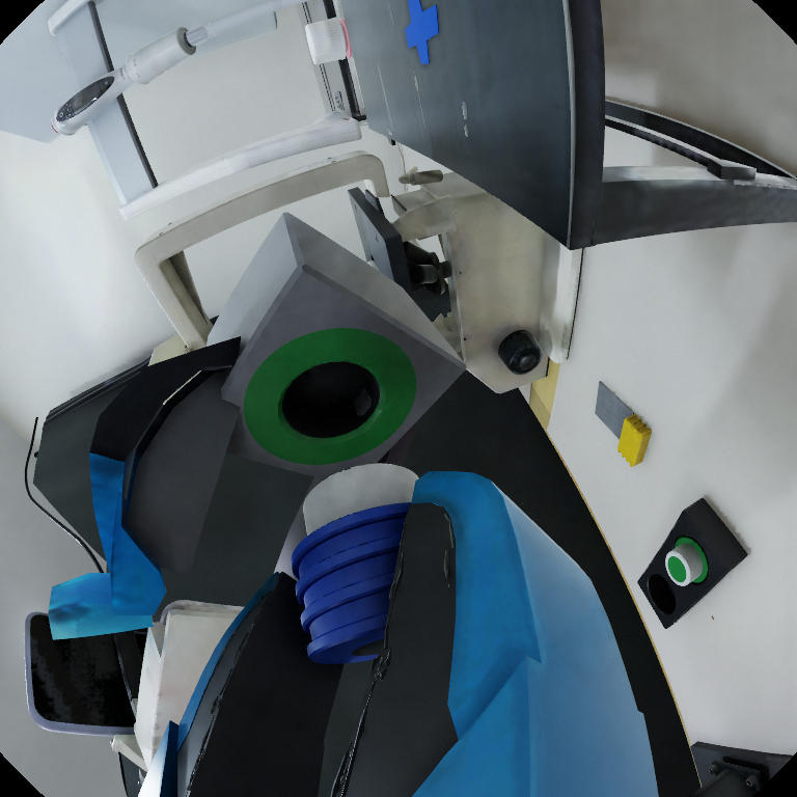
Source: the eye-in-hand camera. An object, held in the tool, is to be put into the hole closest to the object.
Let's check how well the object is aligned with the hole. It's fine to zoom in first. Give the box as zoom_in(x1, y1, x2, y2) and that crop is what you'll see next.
zoom_in(140, 250, 490, 600)
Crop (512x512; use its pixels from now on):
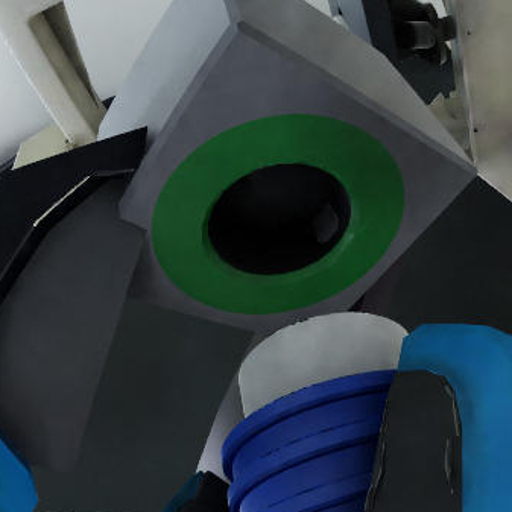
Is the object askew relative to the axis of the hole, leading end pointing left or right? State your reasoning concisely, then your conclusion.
Leading end at [325, 364]
20 mm back along its center line: [354, 463]
If it were straight, that would be at [361, 460]
The difference has a component of 7.2 px left
At about 6.16 px/mm, that's 7.2 / 6.16 = 1.2 mm
Its tail end leans asin(1.2 / 20) = 3° that way, so its leading end points right
So: right
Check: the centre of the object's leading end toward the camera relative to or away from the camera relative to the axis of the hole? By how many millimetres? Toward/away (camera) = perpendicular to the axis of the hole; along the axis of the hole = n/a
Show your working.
Leading end at [325, 364], hole at [281, 228]
Gap along the axis ≈ 35.8 mm
Pushed straight in, it lands at [282, 235]
Its miss has a component of 6.5 px away from the camera
Scale that way ≈ 3.27 px/mm
Offset = 6.5 / 3.27 = 2.0 mm
So: 2.0 mm away
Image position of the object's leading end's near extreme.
[307, 314]
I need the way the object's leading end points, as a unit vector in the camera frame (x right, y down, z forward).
[-0.28, -0.66, 0.70]
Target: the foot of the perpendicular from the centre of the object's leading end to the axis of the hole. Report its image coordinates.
[325, 358]
